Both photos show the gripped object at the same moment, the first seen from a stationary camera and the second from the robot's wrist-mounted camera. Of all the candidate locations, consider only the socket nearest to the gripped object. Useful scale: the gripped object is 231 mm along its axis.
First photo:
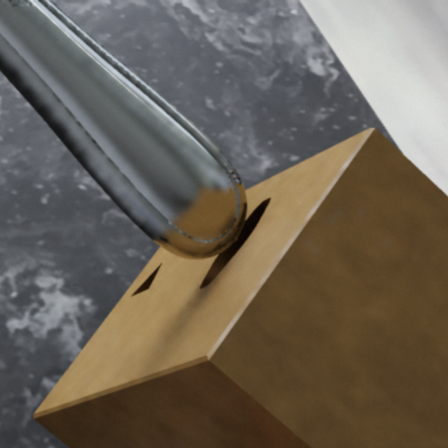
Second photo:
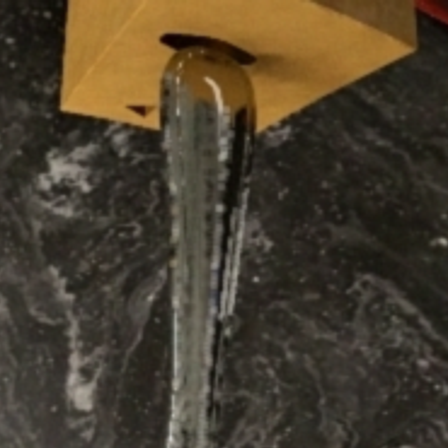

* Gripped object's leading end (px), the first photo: (233, 240)
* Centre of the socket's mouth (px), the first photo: (235, 242)
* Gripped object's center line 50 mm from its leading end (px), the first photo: (37, 47)
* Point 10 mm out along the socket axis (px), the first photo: (195, 207)
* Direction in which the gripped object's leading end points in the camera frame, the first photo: [0.65, 0.67, 0.36]
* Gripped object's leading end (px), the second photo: (209, 51)
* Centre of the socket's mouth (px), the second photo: (208, 49)
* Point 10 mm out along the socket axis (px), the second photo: (207, 84)
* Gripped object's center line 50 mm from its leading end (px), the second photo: (205, 238)
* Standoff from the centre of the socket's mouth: 0.6 mm
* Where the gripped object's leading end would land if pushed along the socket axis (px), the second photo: (209, 49)
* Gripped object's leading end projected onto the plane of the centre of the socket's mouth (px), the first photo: (235, 243)
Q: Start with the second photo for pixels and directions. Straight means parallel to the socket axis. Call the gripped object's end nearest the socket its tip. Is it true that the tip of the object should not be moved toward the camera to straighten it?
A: No
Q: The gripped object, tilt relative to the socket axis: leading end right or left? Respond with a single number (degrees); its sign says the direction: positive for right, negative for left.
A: -1
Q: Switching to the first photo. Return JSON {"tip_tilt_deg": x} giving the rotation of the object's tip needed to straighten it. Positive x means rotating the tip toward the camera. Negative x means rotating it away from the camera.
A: {"tip_tilt_deg": 4}
